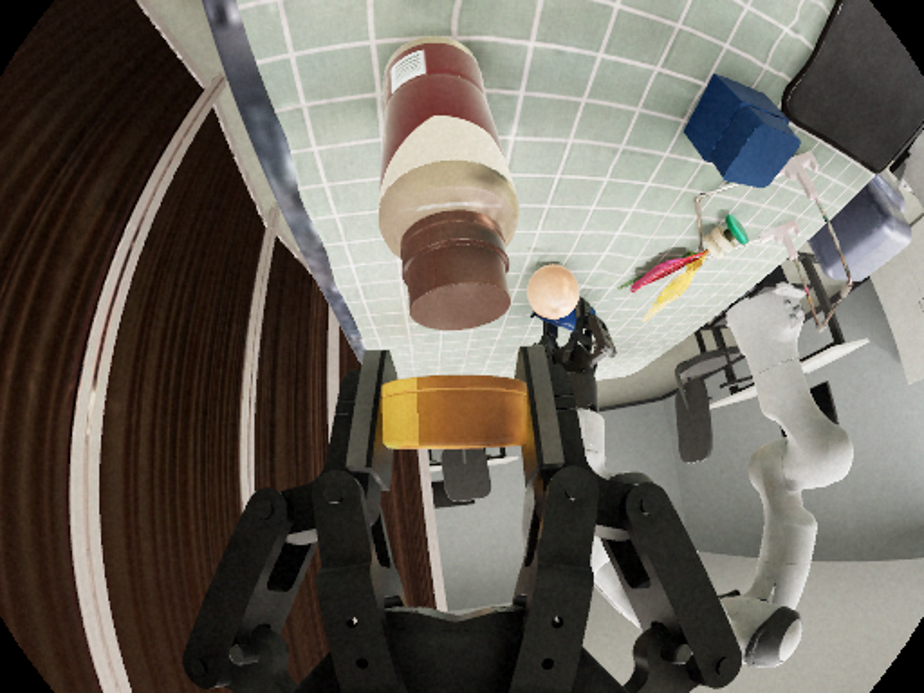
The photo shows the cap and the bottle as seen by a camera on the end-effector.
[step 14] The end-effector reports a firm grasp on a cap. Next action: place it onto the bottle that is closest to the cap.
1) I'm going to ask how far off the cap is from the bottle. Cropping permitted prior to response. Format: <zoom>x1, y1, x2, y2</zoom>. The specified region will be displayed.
<zoom>270, 190, 610, 530</zoom>
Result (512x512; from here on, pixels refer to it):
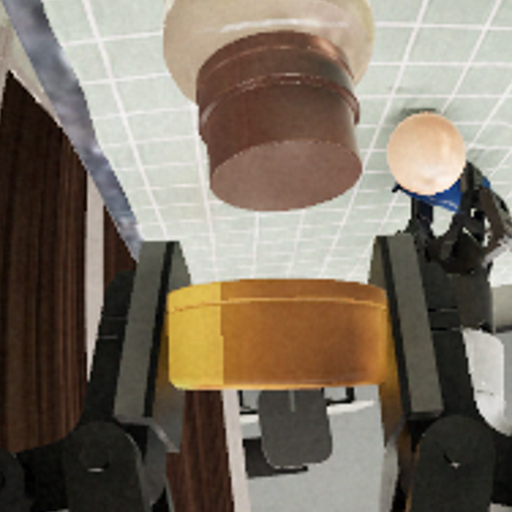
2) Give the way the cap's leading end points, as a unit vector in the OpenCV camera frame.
[-0.02, -0.96, 0.26]
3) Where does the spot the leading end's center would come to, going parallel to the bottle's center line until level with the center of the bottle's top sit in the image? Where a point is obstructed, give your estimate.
(261, 158)
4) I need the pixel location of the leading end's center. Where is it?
(277, 297)
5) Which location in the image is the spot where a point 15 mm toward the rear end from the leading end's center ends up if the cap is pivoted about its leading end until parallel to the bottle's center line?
(286, 378)
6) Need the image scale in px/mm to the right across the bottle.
4.5
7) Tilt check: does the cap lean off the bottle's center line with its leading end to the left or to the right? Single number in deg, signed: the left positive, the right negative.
-6
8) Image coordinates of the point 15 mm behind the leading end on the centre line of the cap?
(278, 379)
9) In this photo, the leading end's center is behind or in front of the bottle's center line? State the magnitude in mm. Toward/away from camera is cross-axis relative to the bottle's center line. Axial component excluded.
in front, 11.8 mm
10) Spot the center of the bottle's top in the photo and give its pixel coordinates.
(286, 181)
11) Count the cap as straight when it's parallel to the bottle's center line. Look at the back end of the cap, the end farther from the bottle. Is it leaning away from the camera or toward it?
Away
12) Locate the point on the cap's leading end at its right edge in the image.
(384, 294)
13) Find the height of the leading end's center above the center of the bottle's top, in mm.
29.5 mm
